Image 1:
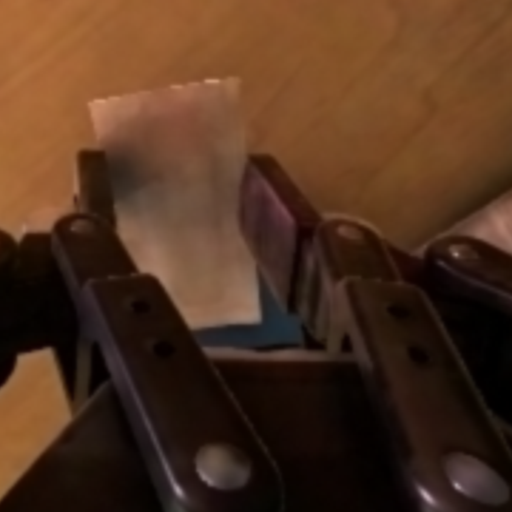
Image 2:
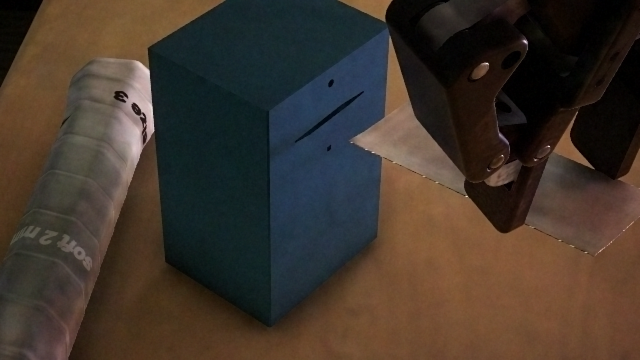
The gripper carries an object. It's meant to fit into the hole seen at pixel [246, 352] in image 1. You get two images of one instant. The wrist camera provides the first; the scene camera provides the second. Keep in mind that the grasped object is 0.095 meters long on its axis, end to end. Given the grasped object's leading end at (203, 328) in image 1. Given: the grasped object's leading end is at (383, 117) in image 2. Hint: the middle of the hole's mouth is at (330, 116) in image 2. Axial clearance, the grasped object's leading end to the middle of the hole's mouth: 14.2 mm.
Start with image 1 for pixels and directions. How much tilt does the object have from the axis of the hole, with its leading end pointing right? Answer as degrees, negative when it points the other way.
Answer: -3
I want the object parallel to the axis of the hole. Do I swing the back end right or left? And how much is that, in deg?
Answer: Left, 3°
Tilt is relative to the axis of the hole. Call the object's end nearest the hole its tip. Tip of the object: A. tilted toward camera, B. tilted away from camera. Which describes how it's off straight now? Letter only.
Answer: B
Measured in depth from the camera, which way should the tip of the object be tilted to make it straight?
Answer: Toward the camera
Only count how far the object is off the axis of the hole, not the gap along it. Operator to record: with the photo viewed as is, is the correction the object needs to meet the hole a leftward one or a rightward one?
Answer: Rightward
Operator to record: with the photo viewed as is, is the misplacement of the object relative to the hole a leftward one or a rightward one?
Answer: Leftward
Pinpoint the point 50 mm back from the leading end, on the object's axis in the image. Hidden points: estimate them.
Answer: (184, 220)
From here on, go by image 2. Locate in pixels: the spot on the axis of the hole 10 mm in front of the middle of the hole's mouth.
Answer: (353, 128)
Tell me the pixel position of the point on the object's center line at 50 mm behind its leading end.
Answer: (503, 171)
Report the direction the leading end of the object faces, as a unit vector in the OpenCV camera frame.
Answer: [-0.73, -0.37, 0.58]
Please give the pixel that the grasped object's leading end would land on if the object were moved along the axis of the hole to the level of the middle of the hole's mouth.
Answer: (350, 101)
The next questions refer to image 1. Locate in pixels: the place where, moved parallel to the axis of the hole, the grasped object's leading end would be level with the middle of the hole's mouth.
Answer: (211, 357)
